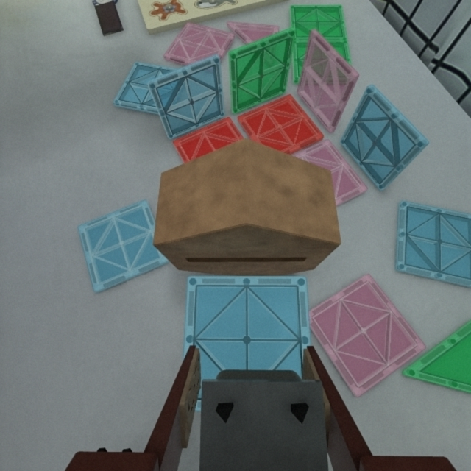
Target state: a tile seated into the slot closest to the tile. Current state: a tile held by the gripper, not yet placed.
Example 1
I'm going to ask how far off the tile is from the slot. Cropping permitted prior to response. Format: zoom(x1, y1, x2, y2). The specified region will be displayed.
zoom(120, 150, 350, 380)
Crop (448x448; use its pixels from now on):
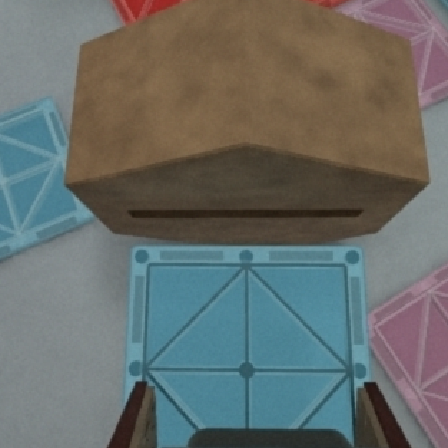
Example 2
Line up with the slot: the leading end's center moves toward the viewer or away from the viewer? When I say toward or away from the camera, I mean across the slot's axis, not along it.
Away
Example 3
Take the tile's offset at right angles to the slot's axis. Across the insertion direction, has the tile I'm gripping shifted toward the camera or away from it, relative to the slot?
It has shifted toward the camera.
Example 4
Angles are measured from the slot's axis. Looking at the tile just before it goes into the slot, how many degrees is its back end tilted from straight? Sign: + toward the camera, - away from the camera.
-5°
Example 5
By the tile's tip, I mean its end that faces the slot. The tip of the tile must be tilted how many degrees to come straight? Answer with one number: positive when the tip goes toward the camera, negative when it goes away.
-5°
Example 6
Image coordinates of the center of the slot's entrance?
(244, 213)
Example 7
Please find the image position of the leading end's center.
(246, 246)
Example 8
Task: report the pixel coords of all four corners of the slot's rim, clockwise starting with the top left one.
(126, 209), (364, 208), (357, 217), (132, 218)
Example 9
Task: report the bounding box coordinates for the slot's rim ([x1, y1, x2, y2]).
[126, 208, 364, 218]
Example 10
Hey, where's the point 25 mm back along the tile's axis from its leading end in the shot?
(246, 326)
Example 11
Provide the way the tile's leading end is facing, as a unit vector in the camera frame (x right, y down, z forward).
[0.01, -0.96, 0.27]
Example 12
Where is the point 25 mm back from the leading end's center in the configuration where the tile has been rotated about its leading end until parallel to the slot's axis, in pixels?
(247, 326)
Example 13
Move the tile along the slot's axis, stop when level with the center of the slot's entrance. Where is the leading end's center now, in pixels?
(245, 209)
